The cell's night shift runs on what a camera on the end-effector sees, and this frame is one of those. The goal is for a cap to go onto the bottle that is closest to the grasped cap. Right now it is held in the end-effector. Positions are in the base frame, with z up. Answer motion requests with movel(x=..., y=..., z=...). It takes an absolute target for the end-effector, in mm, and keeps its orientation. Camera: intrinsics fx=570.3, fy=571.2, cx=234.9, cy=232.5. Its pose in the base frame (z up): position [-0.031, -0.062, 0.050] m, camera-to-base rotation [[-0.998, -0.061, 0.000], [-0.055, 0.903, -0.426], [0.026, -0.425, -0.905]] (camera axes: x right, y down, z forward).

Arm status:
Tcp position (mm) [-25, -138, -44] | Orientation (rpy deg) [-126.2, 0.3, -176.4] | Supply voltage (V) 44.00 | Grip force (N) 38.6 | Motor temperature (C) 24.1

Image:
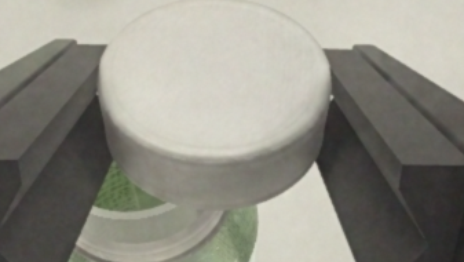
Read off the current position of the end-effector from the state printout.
[-25, -138, -44]

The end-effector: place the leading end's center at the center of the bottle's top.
movel(x=-8, y=-137, z=-52)
